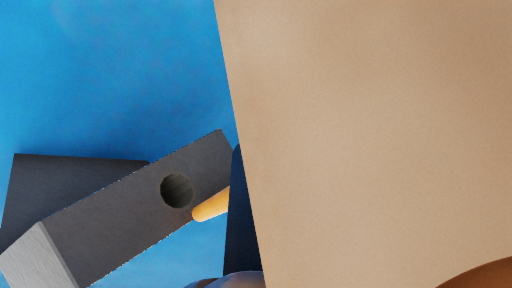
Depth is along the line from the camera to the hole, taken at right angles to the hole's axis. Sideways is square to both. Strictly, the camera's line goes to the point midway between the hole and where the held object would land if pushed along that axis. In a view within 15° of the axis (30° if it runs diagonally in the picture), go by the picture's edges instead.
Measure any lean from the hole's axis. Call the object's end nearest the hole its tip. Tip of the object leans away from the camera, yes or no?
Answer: No
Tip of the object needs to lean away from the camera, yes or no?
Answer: Yes
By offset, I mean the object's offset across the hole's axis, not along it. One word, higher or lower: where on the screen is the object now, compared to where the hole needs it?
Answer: lower
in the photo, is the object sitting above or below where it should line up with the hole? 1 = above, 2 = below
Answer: 2
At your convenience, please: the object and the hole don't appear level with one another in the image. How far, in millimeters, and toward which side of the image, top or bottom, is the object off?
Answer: Toward the bottom, 7.6 mm
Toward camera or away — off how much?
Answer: 1.6 mm away from the camera.
